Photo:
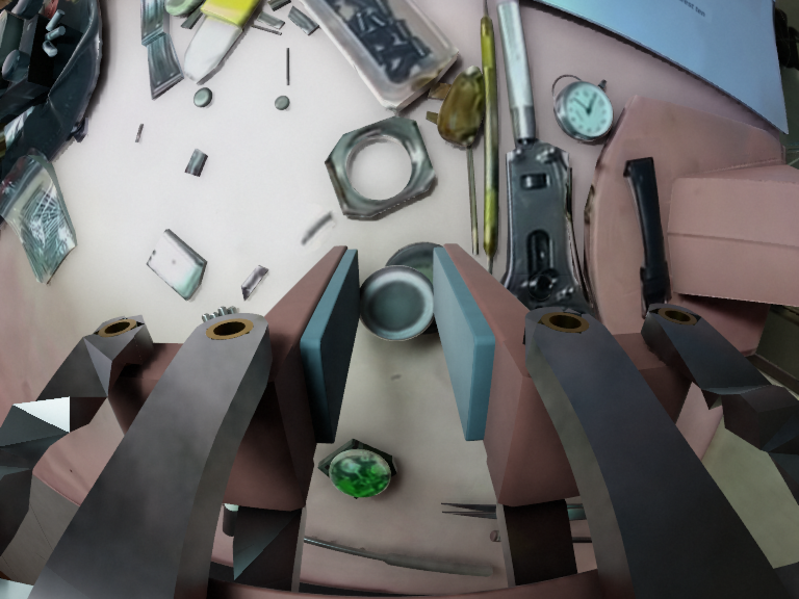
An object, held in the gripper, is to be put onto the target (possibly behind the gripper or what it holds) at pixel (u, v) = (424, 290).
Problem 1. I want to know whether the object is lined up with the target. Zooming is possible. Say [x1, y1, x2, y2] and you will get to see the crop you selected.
[260, 180, 550, 470]
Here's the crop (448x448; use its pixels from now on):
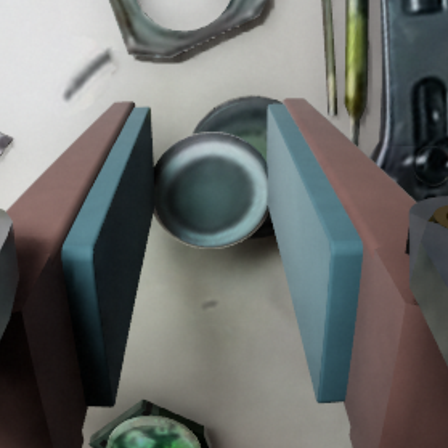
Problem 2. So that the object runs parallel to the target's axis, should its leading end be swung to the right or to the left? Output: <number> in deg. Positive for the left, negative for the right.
0
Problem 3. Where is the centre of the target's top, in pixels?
(253, 170)
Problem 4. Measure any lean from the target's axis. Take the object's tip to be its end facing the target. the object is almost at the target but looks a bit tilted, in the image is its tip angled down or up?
its tip is angled up.
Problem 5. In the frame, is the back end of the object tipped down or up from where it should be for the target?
down
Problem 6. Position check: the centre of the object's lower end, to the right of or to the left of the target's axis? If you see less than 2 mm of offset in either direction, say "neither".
left
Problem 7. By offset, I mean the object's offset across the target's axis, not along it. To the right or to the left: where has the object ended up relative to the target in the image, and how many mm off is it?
To the left, 9.7 mm
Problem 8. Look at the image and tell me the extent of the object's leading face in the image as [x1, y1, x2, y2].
[150, 131, 272, 243]
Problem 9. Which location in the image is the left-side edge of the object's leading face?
(149, 189)
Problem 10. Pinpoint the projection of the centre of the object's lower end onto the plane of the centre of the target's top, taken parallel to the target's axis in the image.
(210, 170)
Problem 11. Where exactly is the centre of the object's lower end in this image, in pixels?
(211, 189)
